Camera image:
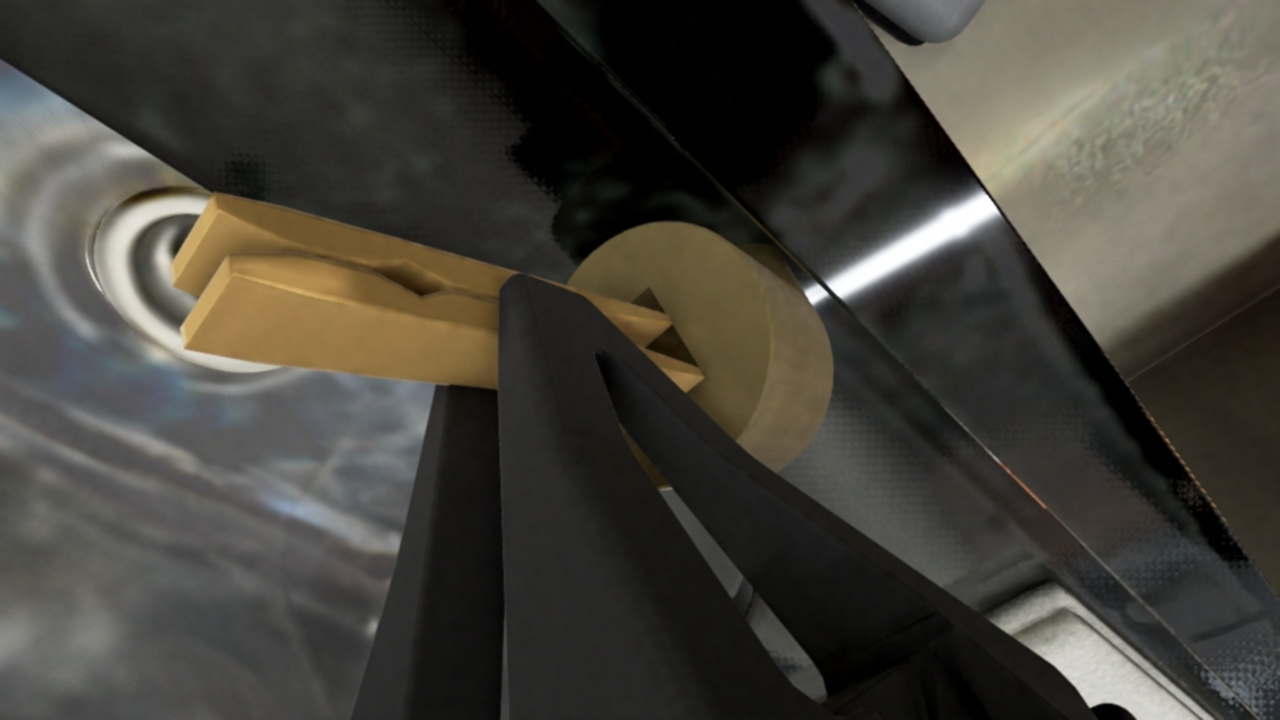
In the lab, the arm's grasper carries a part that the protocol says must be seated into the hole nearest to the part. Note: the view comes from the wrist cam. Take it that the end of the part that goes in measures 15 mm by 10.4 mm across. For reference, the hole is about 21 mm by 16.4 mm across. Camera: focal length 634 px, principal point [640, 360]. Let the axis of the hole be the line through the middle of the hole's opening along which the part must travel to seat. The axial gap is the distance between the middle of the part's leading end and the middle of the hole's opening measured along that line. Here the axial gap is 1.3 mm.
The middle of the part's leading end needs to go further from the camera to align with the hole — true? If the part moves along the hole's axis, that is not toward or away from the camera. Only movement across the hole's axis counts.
Yes

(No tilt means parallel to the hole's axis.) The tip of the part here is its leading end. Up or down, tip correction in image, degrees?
Down 2.1°

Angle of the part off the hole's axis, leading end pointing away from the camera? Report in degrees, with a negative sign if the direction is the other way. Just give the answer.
-1.6

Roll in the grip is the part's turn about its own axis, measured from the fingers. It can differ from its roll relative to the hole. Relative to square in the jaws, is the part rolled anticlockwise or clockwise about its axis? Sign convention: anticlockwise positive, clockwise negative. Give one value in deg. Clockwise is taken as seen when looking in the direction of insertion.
-1.2
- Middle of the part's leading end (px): [666, 361]
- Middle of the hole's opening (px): [643, 352]
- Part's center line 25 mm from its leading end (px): [581, 344]
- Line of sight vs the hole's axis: 33.6°
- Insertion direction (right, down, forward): [0.54, 0.14, 0.83]
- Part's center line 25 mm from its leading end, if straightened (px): [586, 340]
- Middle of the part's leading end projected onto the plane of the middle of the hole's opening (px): [669, 362]
